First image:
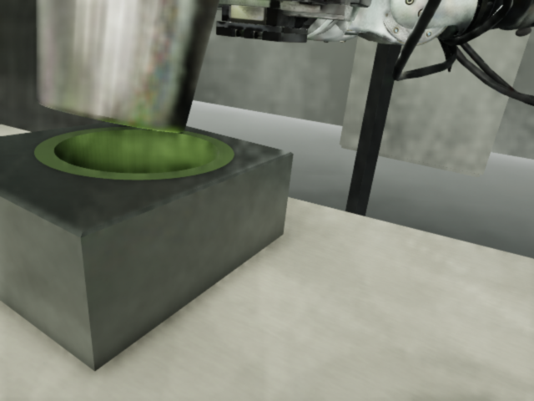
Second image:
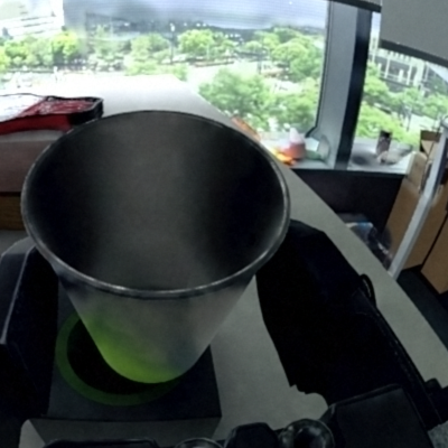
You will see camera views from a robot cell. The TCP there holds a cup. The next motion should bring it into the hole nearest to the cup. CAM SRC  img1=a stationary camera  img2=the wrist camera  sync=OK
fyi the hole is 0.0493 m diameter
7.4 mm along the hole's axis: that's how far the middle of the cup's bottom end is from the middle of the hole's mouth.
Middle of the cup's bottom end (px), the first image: (115, 118)
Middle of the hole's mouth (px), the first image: (141, 147)
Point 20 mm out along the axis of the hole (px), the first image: (139, 82)
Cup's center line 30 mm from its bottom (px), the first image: (129, 21)
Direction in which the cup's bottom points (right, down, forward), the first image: [-0.22, 0.96, 0.19]
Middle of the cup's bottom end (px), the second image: (151, 332)
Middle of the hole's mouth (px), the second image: (124, 343)
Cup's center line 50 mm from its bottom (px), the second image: (154, 261)
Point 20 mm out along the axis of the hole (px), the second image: (122, 313)
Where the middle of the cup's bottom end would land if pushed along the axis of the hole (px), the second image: (151, 342)
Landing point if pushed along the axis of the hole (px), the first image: (117, 140)
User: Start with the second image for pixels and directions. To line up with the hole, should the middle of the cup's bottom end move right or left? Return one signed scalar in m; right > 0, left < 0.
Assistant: -0.012
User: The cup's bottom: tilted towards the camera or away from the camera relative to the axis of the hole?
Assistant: Away
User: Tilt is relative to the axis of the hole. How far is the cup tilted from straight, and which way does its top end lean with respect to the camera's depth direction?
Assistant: 13 degrees, top end toward the camera
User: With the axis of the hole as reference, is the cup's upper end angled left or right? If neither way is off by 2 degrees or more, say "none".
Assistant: none
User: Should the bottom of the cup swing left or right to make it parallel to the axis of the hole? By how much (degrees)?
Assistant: 0 degrees
